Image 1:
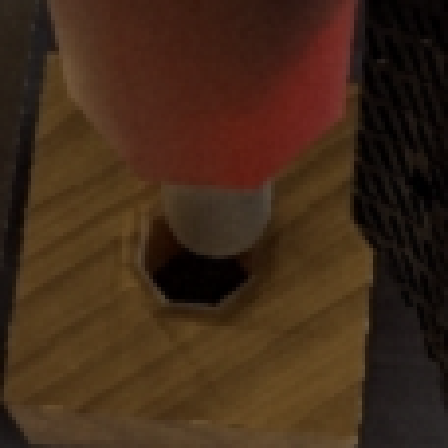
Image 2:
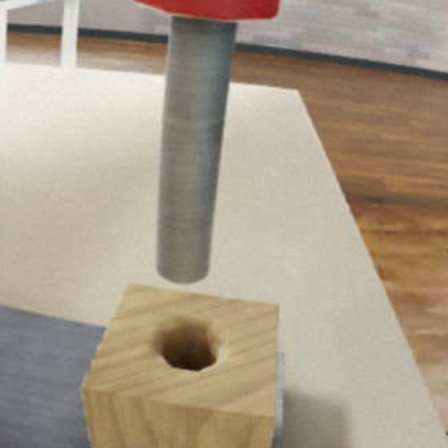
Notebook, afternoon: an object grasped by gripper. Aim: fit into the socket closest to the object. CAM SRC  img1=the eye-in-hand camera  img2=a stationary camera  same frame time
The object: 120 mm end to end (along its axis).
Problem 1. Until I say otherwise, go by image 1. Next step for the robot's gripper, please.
Tilt the object's back end 4° toward the bottom of the picture, pivoting on its leading end. Move the object 1.8 mm to the left. Then slide it straight in.
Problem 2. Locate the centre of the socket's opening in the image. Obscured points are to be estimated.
[198, 239]
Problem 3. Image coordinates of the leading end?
[218, 206]
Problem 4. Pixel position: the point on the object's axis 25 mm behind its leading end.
[214, 118]
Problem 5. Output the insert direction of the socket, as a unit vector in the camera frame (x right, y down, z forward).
[-0.02, 0.38, 0.92]
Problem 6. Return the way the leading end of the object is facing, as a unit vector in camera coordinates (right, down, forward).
[-0.01, 0.44, 0.90]
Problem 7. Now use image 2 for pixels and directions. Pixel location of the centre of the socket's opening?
[190, 342]
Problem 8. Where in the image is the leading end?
[182, 269]
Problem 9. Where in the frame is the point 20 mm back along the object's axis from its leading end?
[190, 152]
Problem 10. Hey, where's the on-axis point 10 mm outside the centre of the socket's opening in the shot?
[192, 295]
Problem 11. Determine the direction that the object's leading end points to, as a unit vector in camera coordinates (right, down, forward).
[-0.18, 0.90, 0.40]
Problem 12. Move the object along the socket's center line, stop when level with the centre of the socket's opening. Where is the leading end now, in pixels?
[180, 341]
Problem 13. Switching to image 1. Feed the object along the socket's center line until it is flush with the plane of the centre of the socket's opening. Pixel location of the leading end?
[218, 238]
